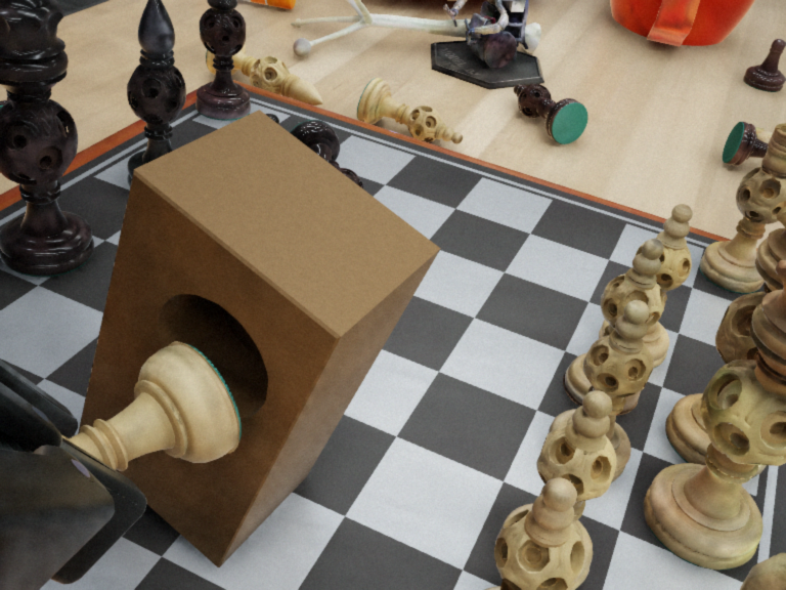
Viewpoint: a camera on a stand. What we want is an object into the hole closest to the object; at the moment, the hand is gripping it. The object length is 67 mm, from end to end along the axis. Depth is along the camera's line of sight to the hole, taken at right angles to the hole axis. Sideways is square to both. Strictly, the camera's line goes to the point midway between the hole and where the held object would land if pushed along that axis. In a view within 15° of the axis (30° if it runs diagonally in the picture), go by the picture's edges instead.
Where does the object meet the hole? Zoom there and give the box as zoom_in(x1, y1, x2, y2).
zoom_in(40, 260, 330, 550)
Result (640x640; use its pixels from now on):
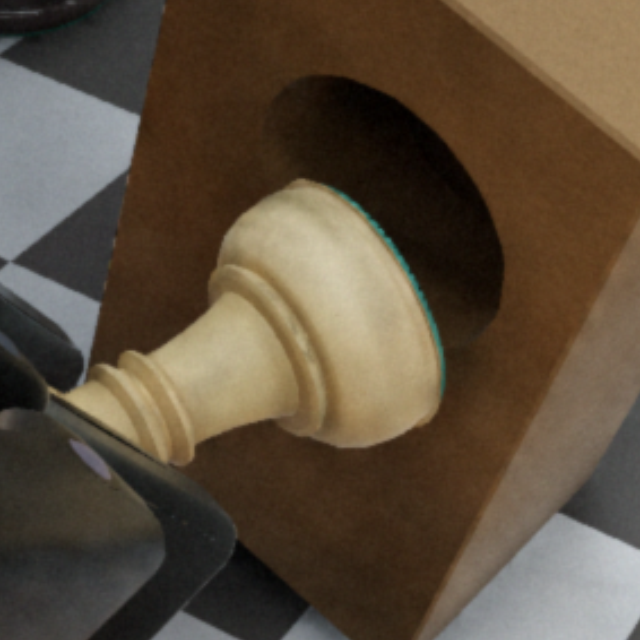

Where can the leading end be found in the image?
(365, 300)

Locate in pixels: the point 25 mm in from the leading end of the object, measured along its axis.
(154, 416)

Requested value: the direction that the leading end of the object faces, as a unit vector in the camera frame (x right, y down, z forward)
[0.69, -0.38, 0.61]

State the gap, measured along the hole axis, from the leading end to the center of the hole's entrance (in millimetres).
3.8 mm

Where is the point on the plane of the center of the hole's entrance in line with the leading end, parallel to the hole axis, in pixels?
(388, 281)

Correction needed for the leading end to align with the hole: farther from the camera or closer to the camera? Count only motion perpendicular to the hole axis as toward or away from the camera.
closer

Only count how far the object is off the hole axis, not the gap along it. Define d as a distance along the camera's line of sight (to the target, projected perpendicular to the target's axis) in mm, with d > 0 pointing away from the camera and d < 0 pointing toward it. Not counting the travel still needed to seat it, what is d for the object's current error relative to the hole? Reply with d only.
6.4

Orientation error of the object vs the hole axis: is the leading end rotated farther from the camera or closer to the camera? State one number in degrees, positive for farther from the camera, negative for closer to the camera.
-9

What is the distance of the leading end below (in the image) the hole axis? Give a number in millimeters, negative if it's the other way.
6.1

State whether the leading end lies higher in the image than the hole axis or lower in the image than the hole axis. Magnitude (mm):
lower, 6.1 mm

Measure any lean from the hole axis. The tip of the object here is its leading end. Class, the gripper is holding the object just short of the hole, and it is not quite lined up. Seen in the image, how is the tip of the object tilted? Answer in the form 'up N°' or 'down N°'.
down 9°
